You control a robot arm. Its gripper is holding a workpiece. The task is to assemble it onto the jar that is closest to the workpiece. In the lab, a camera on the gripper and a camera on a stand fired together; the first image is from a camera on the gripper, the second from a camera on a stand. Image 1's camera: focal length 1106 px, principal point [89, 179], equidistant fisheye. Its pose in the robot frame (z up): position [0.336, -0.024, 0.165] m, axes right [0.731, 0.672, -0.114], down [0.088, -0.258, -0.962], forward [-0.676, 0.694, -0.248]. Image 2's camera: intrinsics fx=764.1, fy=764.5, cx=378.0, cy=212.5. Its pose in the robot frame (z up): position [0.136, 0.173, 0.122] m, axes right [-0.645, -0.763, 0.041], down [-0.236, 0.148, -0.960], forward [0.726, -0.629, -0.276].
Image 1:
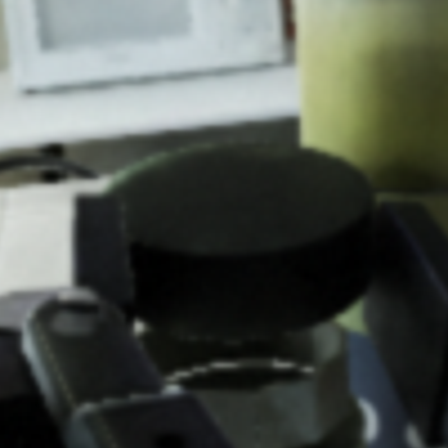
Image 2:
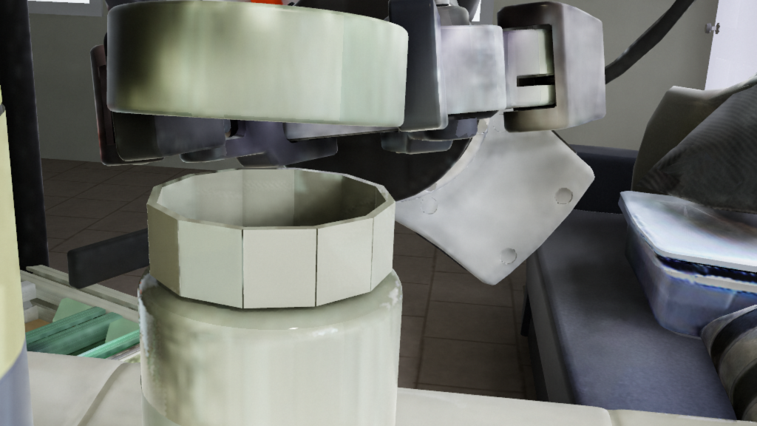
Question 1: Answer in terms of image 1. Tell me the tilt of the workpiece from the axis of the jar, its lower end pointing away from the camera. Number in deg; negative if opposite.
9
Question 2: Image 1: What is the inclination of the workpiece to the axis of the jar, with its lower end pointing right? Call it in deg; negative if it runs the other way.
-1
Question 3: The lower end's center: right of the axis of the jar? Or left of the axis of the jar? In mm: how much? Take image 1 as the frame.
2 mm right
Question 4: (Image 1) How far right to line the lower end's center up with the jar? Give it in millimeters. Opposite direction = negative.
-2
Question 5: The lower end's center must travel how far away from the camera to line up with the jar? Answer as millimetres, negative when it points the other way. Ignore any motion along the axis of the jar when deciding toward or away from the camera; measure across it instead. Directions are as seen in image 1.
-2
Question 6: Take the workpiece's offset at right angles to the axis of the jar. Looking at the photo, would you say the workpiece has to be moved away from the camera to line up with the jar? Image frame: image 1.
No
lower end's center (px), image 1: [238, 271]
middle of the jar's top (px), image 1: [234, 344]
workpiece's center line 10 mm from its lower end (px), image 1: [235, 216]
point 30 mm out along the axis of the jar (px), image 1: [220, 168]
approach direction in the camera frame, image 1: [0.11, 0.96, 0.25]
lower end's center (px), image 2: [258, 119]
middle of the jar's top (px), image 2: [272, 193]
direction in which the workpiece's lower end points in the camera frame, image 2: [-0.05, 0.99, 0.12]
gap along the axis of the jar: 12 mm
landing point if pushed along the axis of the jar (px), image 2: [259, 195]
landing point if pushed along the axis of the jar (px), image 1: [243, 339]
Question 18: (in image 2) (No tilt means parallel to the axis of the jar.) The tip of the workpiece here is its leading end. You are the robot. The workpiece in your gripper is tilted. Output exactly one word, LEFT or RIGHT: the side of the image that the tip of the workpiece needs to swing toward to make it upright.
RIGHT
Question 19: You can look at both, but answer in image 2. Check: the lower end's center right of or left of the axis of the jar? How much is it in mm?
2 mm left
